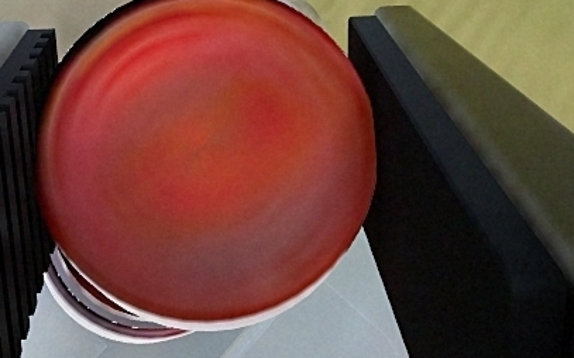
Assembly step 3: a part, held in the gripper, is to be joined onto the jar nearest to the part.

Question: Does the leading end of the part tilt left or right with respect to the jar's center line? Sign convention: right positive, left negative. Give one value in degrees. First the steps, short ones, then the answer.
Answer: Leading end at [207, 170]
10 mm back along its center line: [204, 149]
If it were straight, that would be at [221, 150]
The difference has a component of 17.1 px left
At about 10.26 px/mm, that's 17.1 / 10.26 = 1.7 mm
Its upper end leans asin(1.7 / 10) = 10° that way, so its leading end points right
Final answer: 10
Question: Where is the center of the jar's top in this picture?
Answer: [158, 211]
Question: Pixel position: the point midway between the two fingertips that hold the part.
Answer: [205, 109]
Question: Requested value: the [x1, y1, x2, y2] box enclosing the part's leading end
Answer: [49, 20, 365, 330]
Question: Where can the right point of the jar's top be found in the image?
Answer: [262, 213]
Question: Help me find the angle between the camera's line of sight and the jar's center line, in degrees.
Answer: 10°
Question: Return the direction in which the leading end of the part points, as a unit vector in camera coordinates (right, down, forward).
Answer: [0.01, 0.23, 0.97]
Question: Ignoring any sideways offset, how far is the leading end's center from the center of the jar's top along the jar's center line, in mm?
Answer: Unclear when looking along the axis: about 22 to 37 mm. A look from the side would help.
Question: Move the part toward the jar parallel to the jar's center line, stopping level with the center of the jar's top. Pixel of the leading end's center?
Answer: [177, 209]
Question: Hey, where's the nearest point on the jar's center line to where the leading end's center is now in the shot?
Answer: [184, 172]
